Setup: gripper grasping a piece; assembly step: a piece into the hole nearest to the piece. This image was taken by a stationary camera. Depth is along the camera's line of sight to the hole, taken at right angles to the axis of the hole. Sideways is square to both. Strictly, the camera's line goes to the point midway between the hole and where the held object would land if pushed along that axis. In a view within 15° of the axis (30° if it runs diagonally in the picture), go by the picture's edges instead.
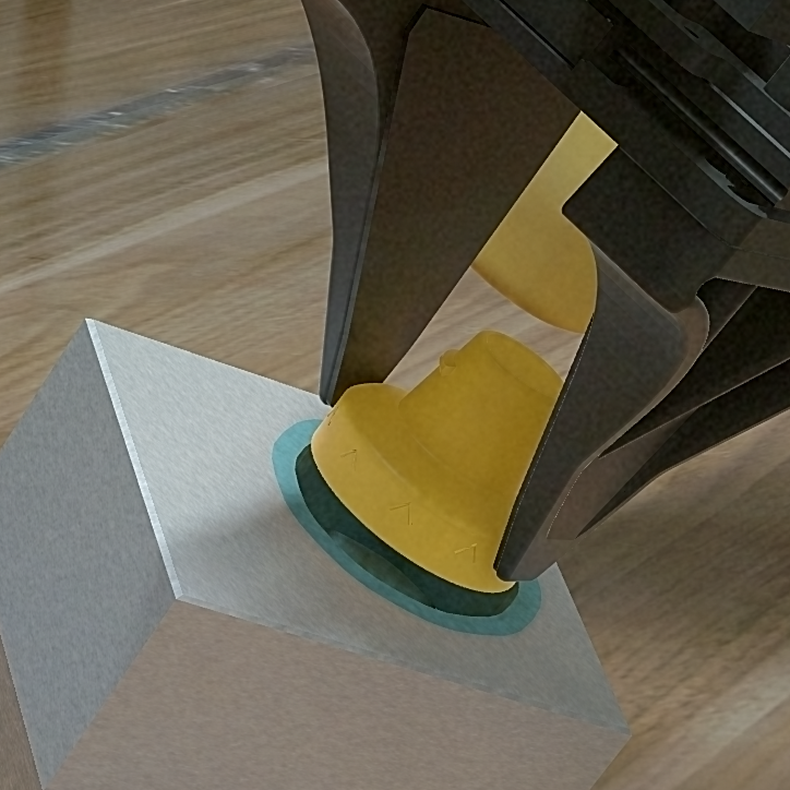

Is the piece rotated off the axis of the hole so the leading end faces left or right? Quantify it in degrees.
left, 2°
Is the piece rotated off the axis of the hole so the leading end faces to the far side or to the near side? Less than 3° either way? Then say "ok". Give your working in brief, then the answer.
Leading end at (413,508)
30 mm back along its center line: (522,367)
If it were straight, that would be at (513,370)
The difference has a component of 8.6 px to the far side
At about 2.59 px/mm, that's 8.6 / 2.59 = 3.3 mm
Its rear end leans asin(3.3 / 30) = 6° that way, so its leading end points to the near side
Answer: near side
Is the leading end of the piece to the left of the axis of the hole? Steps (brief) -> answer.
Leading end at (413,508), hole at (407,525)
Gap along the axis ≈ 3.2 mm
Pushed straight in, it lands at (403,522)
Its miss has a component of 5.0 px left
Scale that way ≈ 6.19 px/mm
Offset = 5.0 / 6.19 = 0.8 mm
Answer: yes
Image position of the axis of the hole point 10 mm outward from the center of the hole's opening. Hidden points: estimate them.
(440,480)
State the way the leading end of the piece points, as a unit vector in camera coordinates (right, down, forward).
[-0.56, 0.74, 0.38]
